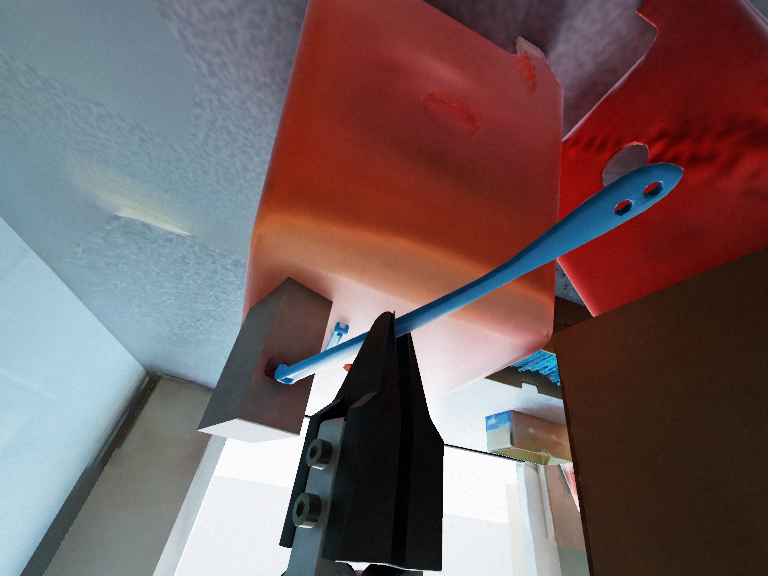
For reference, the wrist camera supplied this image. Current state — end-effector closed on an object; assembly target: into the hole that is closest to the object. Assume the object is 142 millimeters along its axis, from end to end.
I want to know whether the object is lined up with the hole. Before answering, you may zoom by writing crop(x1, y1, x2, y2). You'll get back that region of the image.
crop(240, 320, 340, 420)
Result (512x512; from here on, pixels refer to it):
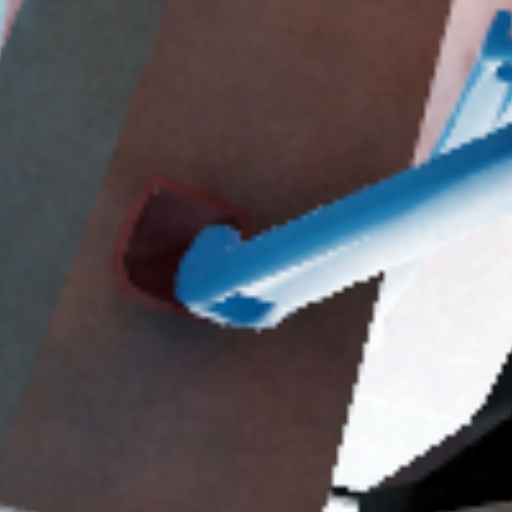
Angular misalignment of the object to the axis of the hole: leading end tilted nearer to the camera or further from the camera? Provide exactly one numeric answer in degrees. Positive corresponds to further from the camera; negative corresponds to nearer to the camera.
-6
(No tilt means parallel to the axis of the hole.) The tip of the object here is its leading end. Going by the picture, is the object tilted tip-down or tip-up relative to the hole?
tip-down
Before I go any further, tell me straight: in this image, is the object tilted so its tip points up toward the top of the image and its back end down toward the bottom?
No
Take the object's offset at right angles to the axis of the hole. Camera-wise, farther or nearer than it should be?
Farther
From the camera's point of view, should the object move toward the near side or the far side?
Toward the near side.
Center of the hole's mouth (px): (182, 250)
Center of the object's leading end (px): (215, 290)
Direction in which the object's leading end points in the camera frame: [-0.72, 0.44, 0.54]
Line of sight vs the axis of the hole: 27°
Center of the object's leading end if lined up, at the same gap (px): (189, 247)
